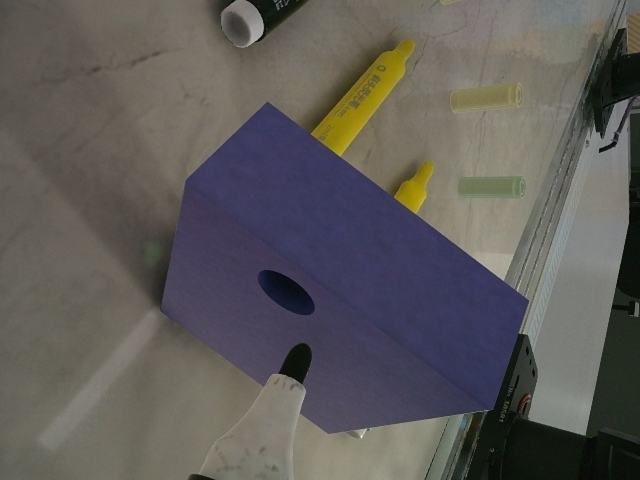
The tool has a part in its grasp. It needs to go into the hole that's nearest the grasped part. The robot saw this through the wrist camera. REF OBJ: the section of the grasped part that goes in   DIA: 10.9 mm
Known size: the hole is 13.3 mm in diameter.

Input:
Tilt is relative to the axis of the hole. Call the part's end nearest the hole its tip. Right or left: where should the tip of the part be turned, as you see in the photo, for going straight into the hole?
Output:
right
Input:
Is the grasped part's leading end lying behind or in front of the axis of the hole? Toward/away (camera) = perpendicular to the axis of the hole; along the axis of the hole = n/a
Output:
in front
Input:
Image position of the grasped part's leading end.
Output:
(305, 344)
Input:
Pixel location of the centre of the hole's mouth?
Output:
(285, 293)
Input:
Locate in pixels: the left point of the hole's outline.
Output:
(257, 274)
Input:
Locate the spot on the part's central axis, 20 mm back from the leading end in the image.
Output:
(256, 456)
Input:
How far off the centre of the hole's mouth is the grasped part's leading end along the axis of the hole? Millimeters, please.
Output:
8.1 mm
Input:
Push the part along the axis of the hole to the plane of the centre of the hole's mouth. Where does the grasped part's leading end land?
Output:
(327, 309)
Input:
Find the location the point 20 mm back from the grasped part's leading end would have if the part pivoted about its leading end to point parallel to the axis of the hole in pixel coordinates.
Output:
(240, 448)
